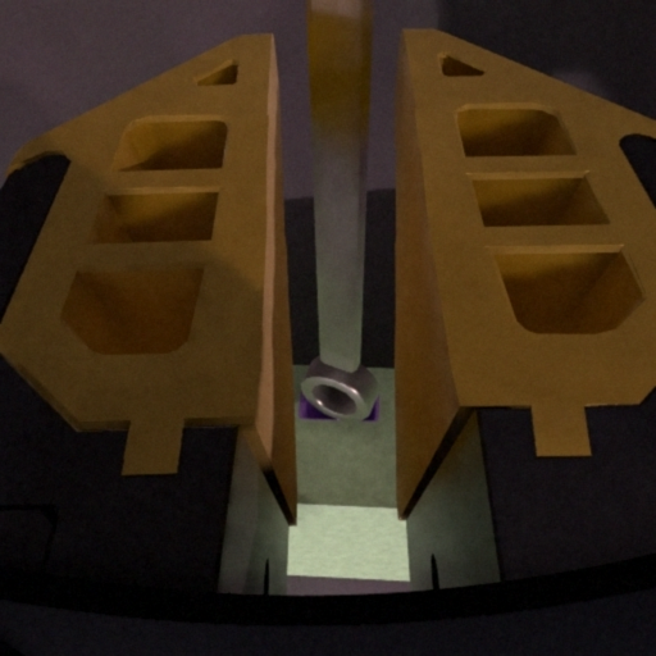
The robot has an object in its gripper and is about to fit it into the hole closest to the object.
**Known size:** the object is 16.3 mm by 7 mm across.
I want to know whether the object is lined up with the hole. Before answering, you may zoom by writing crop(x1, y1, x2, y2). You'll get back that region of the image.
crop(190, 190, 470, 470)
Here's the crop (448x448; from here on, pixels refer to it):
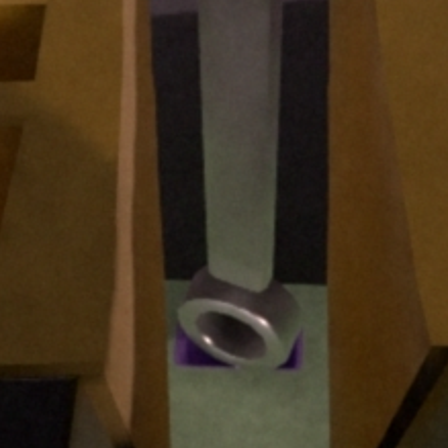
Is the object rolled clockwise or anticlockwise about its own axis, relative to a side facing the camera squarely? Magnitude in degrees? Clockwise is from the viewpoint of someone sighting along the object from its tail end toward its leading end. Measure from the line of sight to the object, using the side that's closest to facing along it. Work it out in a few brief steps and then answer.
Across its leading end, its midline runs from (210, 336) to (270, 359)
Square to the camera, that would run from (207, 347) to (273, 347)
So it's rolled about 23° clockwise
So: Clockwise, 23°
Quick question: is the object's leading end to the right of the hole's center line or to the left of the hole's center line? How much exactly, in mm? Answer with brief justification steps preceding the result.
Leading end at (240, 347), hole at (238, 343)
Gap along the axis ≈ 1.8 mm
Pushed straight in, it lands at (240, 354)
Its miss has a component of 1.5 px to the right
Scale that way ≈ 6.95 px/mm
Offset = 1.5 / 6.95 = 0.2 mm
So: Right, 0.2 mm
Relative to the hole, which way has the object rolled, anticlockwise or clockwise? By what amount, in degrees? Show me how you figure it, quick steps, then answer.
Across its leading end, its midline runs from (210, 336) to (270, 359)
Matched to the hole, that would run from (207, 346) to (273, 349)
So it's rolled about 20° clockwise
So: Clockwise, 20°
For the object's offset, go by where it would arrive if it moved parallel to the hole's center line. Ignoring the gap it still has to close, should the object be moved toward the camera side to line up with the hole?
No
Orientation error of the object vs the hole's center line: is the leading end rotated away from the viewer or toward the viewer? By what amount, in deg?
Away, 1°
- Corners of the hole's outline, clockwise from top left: (182, 319), (298, 323), (297, 369), (177, 364)
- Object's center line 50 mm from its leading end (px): (240, 110)
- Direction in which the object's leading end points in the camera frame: [0.01, 0.60, 0.80]
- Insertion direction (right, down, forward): [0.02, 0.61, 0.79]
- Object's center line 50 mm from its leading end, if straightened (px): (235, 103)
